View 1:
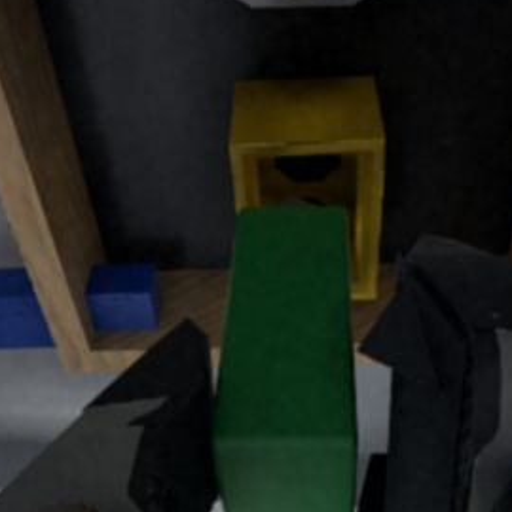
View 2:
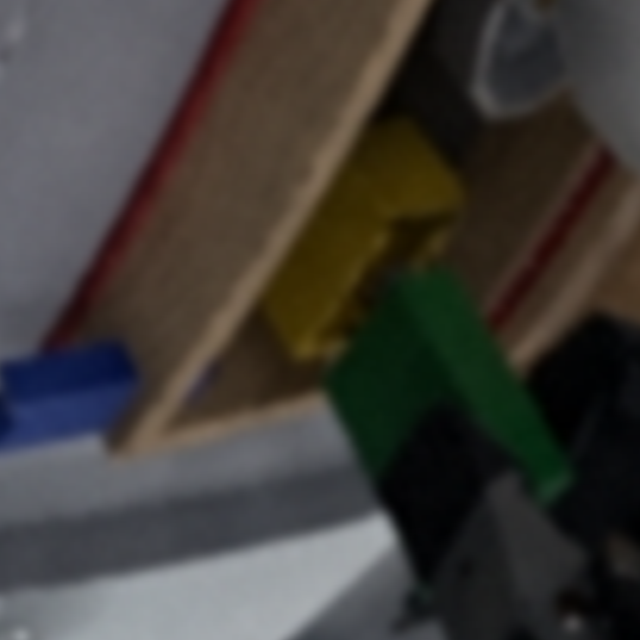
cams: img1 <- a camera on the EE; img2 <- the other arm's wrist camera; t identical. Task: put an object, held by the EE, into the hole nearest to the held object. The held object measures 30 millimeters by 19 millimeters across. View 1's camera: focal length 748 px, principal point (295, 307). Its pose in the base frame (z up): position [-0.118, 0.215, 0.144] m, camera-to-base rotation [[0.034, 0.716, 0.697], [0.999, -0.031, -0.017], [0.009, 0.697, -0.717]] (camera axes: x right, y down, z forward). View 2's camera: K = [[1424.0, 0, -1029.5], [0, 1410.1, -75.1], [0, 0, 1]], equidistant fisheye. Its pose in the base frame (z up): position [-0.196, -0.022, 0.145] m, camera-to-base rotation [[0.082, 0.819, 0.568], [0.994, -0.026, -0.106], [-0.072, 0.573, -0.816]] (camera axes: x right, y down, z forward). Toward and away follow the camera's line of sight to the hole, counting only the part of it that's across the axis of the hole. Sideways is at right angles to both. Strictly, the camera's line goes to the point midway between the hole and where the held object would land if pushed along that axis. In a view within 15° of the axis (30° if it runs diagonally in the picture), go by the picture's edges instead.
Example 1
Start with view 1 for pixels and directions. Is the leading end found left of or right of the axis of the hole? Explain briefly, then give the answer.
Leading end at (295, 241), hole at (309, 229)
Gap along the axis ≈ 0.9 mm
Pushed straight in, it lands at (295, 238)
Its miss has a component of 14.5 px left
Scale that way ≈ 5.23 px/mm
Offset = 14.5 / 5.23 = 2.8 mm
Answer: Left

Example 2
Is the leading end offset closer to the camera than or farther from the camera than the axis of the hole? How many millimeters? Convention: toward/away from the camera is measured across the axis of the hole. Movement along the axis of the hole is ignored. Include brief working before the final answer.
View 1: leading end at (295, 241), hole at (309, 229)
View 2: leading end at (372, 295), hole at (384, 281)
Let g be the gap along the axis, d the offset away from view 1's camera, and s the offset to the right in view 1
s ≈ -2.8 mm
In view 1 it looks 2.1 mm out along the axis: 0.62 g + 0.78 d + 0.01 s = 2.1
In view 2 it looks 0.4 mm out along the axis: 0.93 g + 0.21 d + 0.3 s = 0.4
Solving: g = 0.9 mm, d = 2.0 mm
Answer: Farther, 2.0 mm

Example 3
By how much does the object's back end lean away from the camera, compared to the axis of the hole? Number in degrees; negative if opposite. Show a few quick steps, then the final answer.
If it were straight, the object would be seen about 39° from end-on
It's seen about 39° from end-on
Its back end leans 39 - 39 = 0°
Answer: 0

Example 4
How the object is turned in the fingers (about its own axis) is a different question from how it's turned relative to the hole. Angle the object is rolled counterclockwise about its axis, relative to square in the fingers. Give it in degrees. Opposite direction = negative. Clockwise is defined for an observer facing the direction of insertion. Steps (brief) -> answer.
Across its leading end, its midline runs from (269, 241) to (321, 241)
Square in the fingers, that would run from (269, 241) to (321, 241)
So it's rolled about 0°
Answer: 0

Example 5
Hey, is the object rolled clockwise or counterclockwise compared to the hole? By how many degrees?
0 deg

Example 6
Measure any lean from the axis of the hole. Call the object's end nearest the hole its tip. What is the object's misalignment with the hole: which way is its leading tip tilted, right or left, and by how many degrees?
Right, 2 degrees
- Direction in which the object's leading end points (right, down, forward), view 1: [0.02, -0.70, 0.71]
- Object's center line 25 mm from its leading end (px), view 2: (431, 397)
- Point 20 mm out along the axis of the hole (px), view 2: (433, 361)
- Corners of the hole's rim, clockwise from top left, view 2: (393, 225), (458, 210), (374, 332), (307, 350)
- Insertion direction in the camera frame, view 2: [0.07, -0.57, 0.82]
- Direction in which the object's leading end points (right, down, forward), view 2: [0.10, -0.58, 0.81]
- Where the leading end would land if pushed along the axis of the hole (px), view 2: (370, 291)

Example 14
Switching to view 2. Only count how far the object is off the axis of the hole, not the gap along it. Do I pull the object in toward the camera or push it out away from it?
Push it out away from the camera, 1.1 mm.

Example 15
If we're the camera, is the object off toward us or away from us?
toward us
